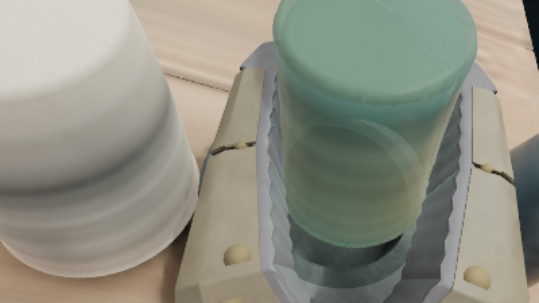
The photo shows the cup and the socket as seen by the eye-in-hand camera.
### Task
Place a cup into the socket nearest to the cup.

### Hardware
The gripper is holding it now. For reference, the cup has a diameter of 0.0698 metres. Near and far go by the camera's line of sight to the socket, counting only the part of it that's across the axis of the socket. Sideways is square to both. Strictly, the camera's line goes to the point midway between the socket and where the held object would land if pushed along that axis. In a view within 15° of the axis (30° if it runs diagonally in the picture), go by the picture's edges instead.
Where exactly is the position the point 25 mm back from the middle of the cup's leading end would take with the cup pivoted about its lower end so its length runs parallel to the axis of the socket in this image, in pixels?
[372, 147]
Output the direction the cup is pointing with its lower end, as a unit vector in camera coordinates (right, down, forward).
[-0.04, 0.53, 0.85]
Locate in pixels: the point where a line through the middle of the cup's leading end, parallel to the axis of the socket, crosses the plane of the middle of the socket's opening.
[347, 184]
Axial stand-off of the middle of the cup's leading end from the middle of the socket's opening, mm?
9.5 mm
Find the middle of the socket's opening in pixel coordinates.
[337, 190]
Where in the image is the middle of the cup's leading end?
[353, 175]
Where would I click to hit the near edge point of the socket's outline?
[295, 254]
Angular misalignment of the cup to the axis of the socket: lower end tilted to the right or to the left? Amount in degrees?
13° right
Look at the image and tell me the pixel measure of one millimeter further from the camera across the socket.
1.8
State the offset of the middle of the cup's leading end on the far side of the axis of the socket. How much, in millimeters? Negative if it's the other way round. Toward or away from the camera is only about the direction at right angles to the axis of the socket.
5.8
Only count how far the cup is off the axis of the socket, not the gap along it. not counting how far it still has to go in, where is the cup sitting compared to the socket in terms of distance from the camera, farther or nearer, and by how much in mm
farther, 5.8 mm
